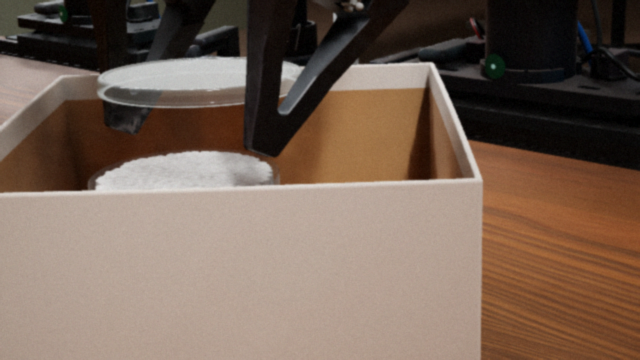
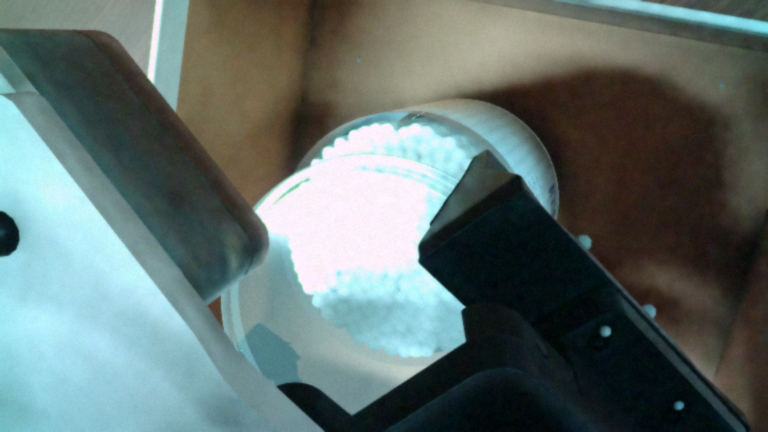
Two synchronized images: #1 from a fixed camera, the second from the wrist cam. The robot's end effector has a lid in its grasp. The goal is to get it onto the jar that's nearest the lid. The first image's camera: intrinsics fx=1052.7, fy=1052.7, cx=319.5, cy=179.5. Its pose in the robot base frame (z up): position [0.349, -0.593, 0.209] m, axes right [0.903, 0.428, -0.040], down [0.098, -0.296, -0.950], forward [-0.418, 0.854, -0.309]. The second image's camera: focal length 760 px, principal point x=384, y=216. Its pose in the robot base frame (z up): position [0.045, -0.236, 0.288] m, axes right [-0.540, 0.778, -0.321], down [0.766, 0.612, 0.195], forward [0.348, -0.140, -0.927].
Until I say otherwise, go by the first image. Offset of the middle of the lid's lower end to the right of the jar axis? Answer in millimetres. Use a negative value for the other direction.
10
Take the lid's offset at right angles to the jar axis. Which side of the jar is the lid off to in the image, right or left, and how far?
Right, 10 mm
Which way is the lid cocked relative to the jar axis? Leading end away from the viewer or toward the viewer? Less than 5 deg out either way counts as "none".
none
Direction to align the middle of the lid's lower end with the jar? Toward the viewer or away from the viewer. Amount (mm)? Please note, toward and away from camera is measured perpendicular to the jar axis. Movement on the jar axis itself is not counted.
Toward, 5 mm
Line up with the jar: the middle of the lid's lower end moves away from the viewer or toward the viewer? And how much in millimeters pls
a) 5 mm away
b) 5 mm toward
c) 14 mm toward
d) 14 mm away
b
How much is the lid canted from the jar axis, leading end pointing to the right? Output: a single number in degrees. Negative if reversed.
-1.3
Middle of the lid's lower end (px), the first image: x=201, y=88
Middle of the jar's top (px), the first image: x=184, y=175
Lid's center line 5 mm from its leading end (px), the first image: x=201, y=75
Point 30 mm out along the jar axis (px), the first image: x=178, y=101
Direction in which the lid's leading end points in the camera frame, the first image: [0.02, 0.97, 0.26]
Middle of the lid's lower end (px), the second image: x=376, y=313
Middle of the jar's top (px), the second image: x=397, y=243
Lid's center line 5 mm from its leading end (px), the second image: x=370, y=320
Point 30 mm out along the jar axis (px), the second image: x=361, y=270
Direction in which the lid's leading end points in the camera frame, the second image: [0.27, -0.22, 0.94]
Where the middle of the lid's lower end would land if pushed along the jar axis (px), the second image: x=414, y=277
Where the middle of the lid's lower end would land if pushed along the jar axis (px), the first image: x=208, y=169
